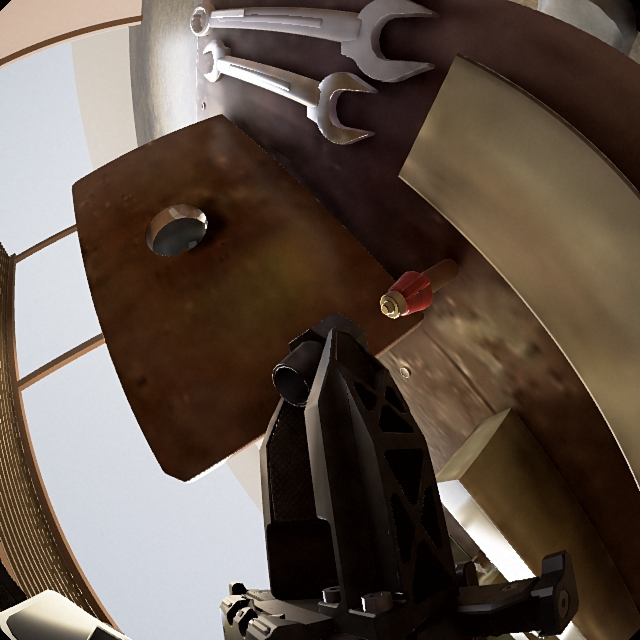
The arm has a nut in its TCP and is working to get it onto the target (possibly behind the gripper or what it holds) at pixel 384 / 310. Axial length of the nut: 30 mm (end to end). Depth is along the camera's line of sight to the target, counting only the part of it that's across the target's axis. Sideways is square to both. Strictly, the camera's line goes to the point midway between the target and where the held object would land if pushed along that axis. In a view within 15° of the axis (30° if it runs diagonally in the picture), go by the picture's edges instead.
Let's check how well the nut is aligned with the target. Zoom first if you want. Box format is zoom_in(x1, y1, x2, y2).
zoom_in(260, 240, 420, 400)
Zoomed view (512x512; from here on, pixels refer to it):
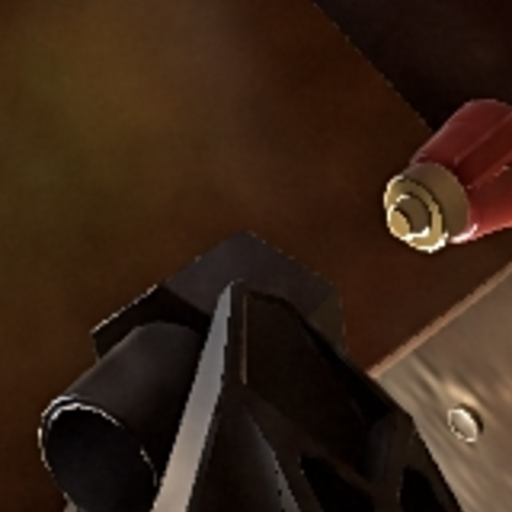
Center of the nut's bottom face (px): (261,330)
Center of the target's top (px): (398,224)
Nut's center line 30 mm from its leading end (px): (98,468)
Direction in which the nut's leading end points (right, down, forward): [0.55, -0.37, 0.75]
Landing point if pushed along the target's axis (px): (406,238)
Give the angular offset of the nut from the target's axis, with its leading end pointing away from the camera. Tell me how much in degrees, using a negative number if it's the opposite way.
21
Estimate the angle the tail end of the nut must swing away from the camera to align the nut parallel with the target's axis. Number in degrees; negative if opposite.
21
